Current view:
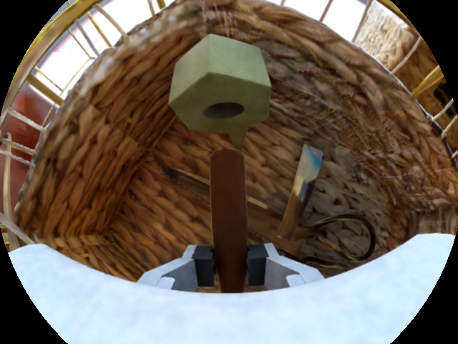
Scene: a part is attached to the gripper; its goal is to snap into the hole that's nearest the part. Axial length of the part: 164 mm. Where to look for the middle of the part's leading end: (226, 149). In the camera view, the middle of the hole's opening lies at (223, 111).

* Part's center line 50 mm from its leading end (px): (229, 247)
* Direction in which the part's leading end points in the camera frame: [-0.03, -1.00, -0.04]
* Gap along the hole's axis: 24.7 mm
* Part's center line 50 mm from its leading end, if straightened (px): (233, 257)
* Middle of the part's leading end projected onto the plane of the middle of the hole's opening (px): (223, 106)
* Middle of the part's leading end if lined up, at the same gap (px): (225, 152)
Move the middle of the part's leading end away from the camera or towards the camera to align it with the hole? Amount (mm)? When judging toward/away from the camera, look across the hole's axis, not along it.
Away, 4.3 mm
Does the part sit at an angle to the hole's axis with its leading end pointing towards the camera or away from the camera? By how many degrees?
Towards, 15°
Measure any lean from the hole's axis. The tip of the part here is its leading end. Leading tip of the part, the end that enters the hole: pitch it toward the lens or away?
Away
